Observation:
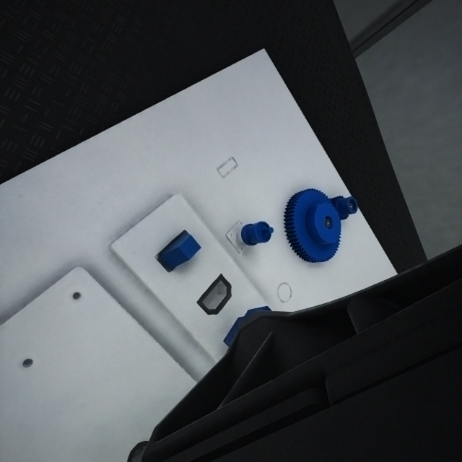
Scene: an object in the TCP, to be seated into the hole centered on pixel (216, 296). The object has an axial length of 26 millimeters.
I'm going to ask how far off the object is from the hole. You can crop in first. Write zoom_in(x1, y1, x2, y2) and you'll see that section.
zoom_in(150, 250, 300, 400)
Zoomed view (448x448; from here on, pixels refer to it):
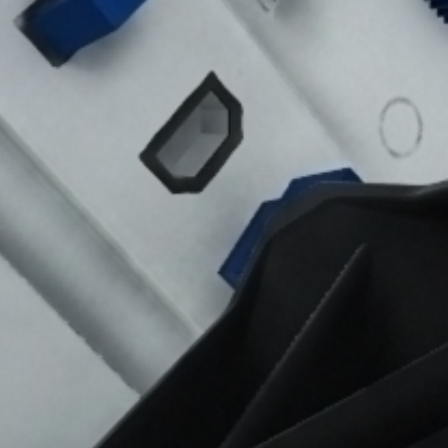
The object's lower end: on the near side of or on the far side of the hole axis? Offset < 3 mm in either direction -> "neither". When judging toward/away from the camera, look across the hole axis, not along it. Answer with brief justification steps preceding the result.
Leading end at [254, 250], hole at [199, 138]
Gap along the axis ≈ 12.7 mm
Pushed straight in, it lands at [218, 240]
Its miss has a component of 35.9 px to the far side
Scale that way ≈ 4.2 px/mm
Offset = 35.9 / 4.2 = 8.5 mm
=> far side
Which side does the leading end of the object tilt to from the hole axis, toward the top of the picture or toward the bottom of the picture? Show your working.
Leading end at [254, 250]
10 mm back along its center line: [286, 246]
If it were straight, that would be at [286, 259]
The difference has a component of 12.0 px toward the top of the picture
At about 5.97 px/mm, that's 12.0 / 5.97 = 2.0 mm
Its tail end leans asin(2.0 / 10) = 12° that way, so its leading end points toward the bottom of the picture
=> down
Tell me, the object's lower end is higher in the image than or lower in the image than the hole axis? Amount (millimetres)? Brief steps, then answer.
Leading end at [254, 250], hole at [199, 138]
Gap along the axis ≈ 12.7 mm
Pushed straight in, it lands at [218, 240]
Its miss has a component of 97.5 px toward the bottom of the picture
Scale that way ≈ 5.19 px/mm
Offset = 97.5 / 5.19 = 18.8 mm
=> 18.8 mm lower
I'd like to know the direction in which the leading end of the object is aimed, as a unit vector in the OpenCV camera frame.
[-0.56, 0.35, 0.75]
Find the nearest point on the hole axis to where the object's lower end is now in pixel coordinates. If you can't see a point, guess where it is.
[234, 141]
